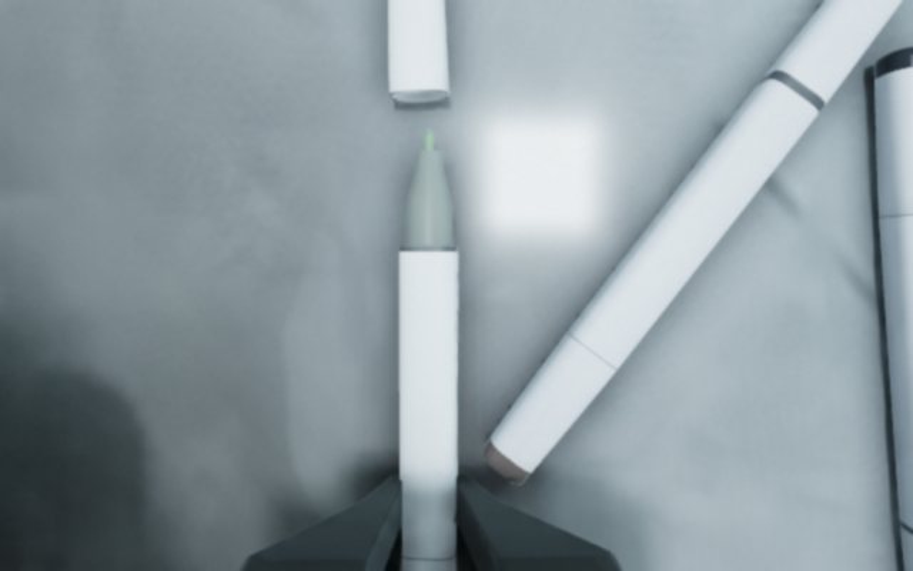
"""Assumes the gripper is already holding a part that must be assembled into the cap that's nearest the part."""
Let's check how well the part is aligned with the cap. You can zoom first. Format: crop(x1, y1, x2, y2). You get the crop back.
crop(300, 50, 520, 270)
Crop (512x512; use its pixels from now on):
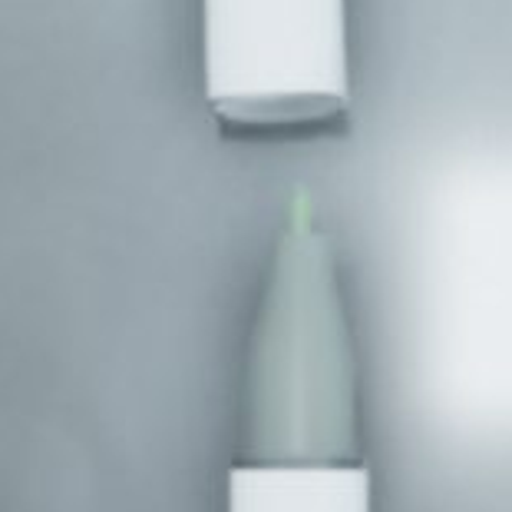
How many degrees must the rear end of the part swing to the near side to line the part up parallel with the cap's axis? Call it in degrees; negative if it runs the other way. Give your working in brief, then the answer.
If it were straight, the part would be seen about 80° from end-on
It's seen about 80° from end-on
Its rear end leans 80 - 80 = 0°
Answer: 0
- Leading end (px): (300, 181)
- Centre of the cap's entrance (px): (278, 110)
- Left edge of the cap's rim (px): (219, 111)
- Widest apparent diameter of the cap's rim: 115 px
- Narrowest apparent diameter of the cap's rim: 26 px
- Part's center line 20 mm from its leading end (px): (300, 368)
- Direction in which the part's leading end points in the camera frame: [0.00, -1.00, -0.05]
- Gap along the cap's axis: 7.6 mm
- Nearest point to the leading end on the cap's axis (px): (280, 182)
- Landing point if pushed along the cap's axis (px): (298, 109)
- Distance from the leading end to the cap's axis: 2.1 mm
